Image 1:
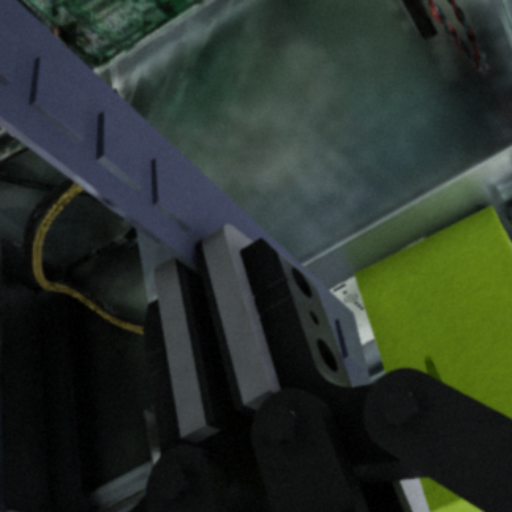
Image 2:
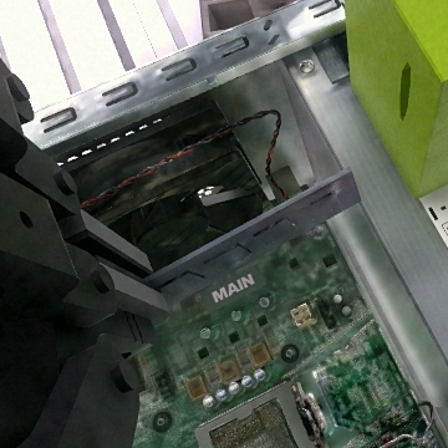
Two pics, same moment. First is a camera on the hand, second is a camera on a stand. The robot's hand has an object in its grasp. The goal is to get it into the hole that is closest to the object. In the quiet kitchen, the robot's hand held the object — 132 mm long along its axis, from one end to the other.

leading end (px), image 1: x=362, y=357
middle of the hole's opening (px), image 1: x=442, y=401
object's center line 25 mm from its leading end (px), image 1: x=316, y=317
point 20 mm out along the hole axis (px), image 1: x=417, y=379
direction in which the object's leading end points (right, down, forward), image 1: [0.43, 0.50, 0.75]
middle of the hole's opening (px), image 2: x=404, y=94
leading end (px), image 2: x=356, y=185
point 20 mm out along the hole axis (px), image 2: x=334, y=126
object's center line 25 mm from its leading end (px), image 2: x=272, y=230
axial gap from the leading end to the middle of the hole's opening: 2.06 cm
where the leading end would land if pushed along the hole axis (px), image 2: x=423, y=152
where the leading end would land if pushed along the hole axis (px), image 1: x=390, y=380
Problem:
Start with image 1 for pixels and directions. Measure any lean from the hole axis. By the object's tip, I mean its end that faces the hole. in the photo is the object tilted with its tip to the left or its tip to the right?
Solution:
right
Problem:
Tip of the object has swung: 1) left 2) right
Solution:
2
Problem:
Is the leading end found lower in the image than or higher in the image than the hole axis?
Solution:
higher
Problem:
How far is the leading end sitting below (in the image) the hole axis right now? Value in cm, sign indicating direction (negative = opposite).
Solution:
-0.84
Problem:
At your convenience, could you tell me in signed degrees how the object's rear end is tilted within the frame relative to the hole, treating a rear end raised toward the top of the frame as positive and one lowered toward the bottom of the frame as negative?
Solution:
+4°
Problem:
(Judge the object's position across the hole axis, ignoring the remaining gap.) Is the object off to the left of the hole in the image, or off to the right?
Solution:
It's off to the left.
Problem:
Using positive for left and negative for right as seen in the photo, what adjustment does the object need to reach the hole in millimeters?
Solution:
-15.7 mm
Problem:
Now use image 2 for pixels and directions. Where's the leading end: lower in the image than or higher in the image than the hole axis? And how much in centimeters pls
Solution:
1.62 cm lower
